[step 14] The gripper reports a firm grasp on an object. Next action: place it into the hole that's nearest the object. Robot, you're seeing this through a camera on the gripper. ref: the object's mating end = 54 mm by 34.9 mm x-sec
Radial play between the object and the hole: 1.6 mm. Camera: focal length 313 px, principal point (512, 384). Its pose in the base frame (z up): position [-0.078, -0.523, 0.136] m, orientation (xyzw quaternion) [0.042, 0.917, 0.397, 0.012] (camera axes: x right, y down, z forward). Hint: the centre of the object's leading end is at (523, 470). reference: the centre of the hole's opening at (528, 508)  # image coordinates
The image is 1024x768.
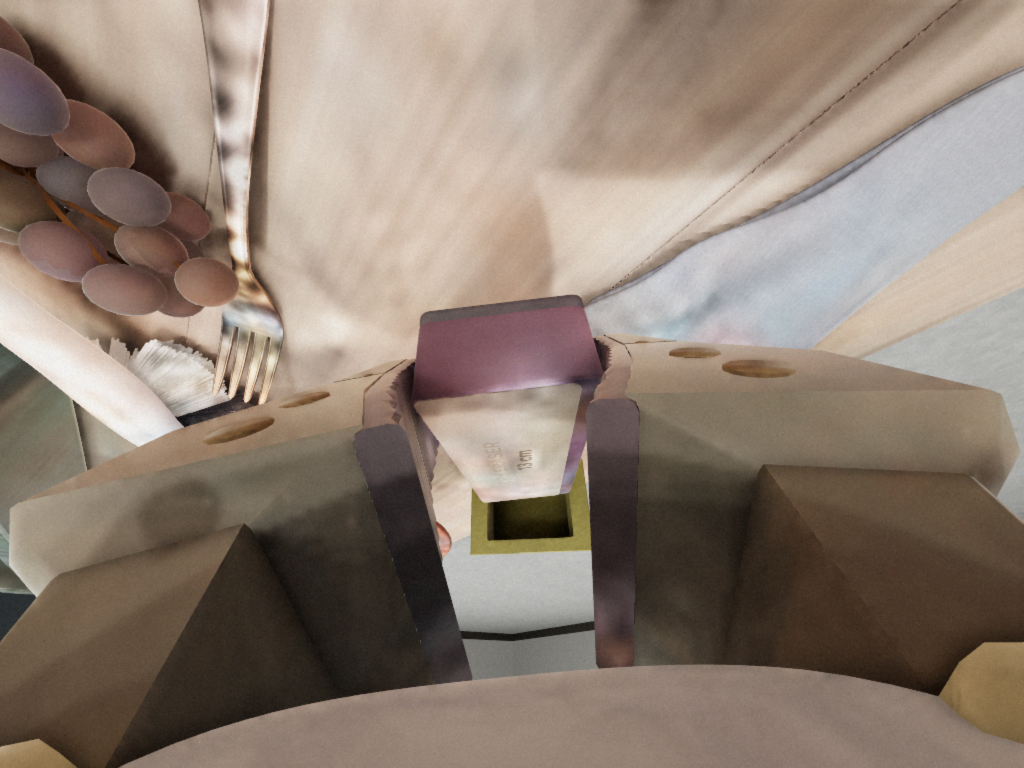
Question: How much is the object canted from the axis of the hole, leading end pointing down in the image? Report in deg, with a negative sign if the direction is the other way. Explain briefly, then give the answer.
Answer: Leading end at (523, 470)
50 mm back along its center line: (518, 441)
If it were straight, that would be at (518, 451)
The difference has a component of 10.7 px up in the image
At about 1.97 px/mm, that's 10.7 / 1.97 = 5.4 mm
Its rear end leans asin(5.4 / 50) = 6° that way, so its leading end points down in the image
Final answer: +6

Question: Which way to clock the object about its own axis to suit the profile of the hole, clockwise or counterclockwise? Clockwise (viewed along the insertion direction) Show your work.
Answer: Across its leading end, its midline runs from (482, 475) to (563, 466)
Matched to the hole, that would run from (482, 472) to (563, 468)
So it's rolled about 3° counterclockwise
Final answer: clockwise

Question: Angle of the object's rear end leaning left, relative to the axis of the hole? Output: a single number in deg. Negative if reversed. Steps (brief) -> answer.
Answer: Leading end at (523, 470)
50 mm back along its center line: (518, 441)
If it were straight, that would be at (518, 451)
The difference has a component of 0.5 px right
At about 2.0 px/mm, that's 0.5 / 2.0 = 0.2 mm
Its rear end leans asin(0.2 / 50) = 0° that way
Final answer: 0

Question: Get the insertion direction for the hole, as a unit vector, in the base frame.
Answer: [0.00, 0.96, -0.29]

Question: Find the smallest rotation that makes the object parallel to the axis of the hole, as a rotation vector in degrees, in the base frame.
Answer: [-6, 0, 1]

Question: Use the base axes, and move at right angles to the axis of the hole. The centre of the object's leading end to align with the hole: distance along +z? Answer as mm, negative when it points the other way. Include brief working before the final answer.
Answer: Move right ≈ 2.2 mm, along [-1.00, 0.01, 0.04]
Move down in the image ≈ 20.2 mm, along [0.04, 0.29, 0.96]
z: 2.2 × 0.04 + 20.2 × 0.96 = 19.5 mm
Final answer: +19.5

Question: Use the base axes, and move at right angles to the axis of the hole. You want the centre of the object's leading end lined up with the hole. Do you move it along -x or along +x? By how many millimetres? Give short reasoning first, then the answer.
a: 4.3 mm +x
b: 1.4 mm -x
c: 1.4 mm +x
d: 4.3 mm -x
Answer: Move right ≈ 2.2 mm, along [-1.00, 0.01, 0.04]
Move down in the image ≈ 20.2 mm, along [0.04, 0.29, 0.96]
x: 2.2 × -1.0 + 20.2 × 0.04 = -1.4 mm
Final answer: b

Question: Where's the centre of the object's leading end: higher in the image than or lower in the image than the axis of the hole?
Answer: higher

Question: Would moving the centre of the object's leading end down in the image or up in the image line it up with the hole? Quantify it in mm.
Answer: 20.2 mm down

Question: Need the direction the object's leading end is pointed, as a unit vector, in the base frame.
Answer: [0.01, 0.98, -0.19]

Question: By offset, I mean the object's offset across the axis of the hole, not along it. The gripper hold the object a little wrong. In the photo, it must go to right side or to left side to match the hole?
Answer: Right side

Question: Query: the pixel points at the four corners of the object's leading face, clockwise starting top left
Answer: (481, 449), (559, 441), (568, 494), (483, 503)

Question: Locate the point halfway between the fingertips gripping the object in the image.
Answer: (510, 384)

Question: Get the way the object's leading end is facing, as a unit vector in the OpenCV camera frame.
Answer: [0.07, 0.53, 0.84]

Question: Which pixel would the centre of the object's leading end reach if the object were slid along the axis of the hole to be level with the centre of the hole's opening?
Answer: (524, 477)
